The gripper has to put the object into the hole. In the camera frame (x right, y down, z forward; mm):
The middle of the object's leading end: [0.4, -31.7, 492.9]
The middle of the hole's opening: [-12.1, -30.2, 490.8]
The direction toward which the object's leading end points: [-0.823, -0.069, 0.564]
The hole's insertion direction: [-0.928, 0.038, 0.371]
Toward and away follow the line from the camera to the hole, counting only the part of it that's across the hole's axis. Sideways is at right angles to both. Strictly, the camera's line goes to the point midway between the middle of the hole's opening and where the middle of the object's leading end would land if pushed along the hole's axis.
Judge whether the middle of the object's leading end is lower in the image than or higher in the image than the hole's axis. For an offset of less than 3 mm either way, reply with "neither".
neither
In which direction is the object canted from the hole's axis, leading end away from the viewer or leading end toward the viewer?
Away
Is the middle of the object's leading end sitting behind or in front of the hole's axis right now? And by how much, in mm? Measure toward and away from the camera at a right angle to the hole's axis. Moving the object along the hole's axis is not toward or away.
Behind, 6.7 mm
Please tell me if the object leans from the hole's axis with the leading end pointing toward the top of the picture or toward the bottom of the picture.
Up
